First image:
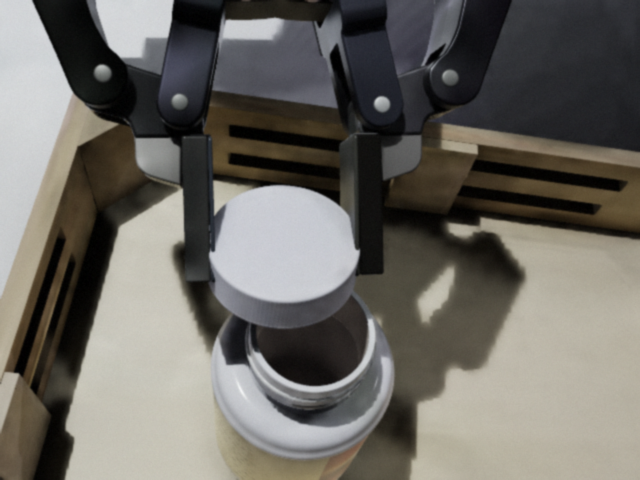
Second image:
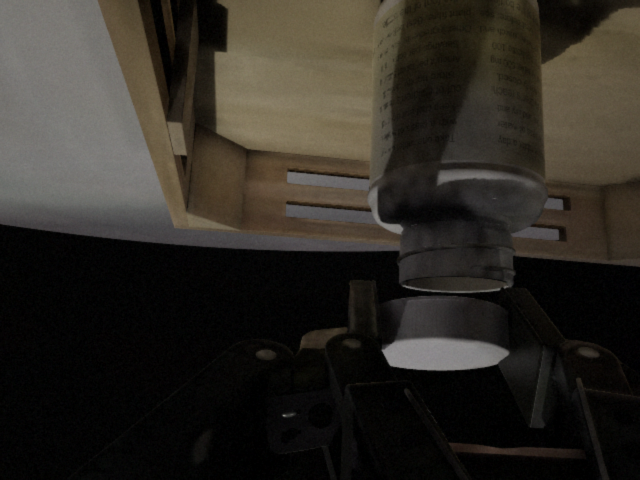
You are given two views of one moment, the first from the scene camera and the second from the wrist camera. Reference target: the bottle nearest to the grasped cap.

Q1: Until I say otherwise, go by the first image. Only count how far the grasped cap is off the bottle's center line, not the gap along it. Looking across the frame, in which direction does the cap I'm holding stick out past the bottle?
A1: To the left.
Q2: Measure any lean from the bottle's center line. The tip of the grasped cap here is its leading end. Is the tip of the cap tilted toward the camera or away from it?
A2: toward
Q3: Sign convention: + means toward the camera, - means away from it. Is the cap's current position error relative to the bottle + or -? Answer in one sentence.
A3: The error is -.
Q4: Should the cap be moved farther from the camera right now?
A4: No
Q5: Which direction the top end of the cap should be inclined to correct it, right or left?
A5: It should be inclined to the right.
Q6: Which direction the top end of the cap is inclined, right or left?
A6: It is inclined to the left.
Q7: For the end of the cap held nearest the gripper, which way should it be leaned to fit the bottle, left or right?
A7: right
